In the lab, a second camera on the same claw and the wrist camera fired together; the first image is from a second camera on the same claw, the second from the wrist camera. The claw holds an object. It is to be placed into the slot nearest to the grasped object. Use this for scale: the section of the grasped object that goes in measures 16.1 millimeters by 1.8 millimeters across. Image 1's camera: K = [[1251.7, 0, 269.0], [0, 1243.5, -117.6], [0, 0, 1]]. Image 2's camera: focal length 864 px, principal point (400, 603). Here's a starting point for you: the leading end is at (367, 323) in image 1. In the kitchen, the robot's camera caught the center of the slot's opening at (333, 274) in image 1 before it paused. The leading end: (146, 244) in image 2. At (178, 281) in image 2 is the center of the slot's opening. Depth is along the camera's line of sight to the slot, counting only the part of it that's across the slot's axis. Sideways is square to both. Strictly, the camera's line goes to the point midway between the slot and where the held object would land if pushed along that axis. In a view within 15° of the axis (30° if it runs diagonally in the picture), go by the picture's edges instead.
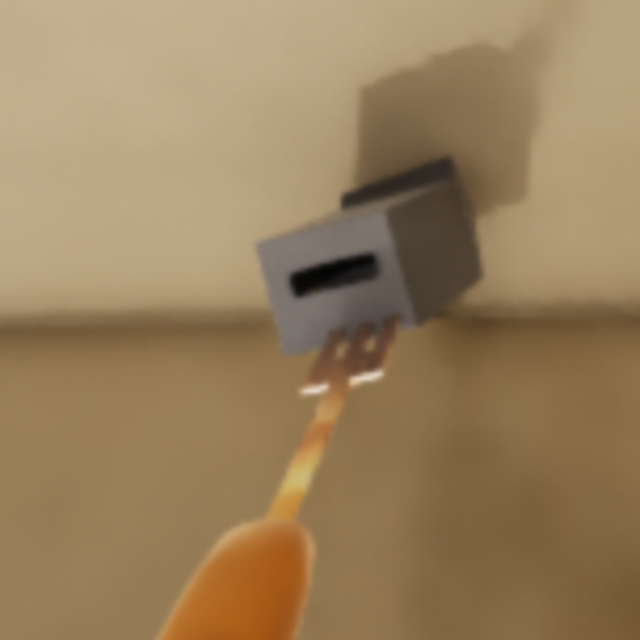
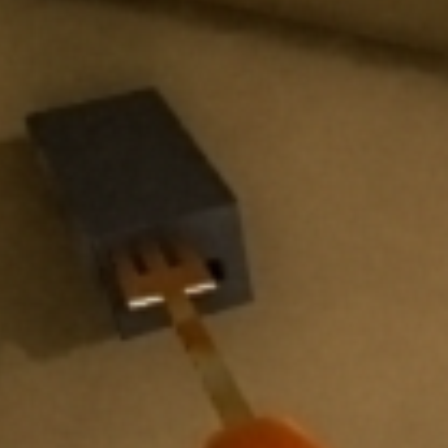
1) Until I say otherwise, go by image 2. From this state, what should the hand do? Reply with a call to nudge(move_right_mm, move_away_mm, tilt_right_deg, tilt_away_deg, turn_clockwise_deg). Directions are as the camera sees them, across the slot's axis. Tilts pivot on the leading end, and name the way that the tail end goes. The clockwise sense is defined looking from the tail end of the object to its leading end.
nudge(1.6, 11.5, 0, 14, 0)
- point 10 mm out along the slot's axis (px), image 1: (316, 283)
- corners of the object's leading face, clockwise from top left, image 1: (331, 329), (401, 311), (403, 317), (333, 335)
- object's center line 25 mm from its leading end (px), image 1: (342, 381)
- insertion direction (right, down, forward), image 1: [0.39, 0.11, 0.91]
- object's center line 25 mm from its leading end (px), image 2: (171, 288)
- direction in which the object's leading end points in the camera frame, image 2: [-0.38, -0.60, 0.70]
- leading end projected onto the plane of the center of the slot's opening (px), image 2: (144, 241)
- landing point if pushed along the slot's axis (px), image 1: (368, 322)
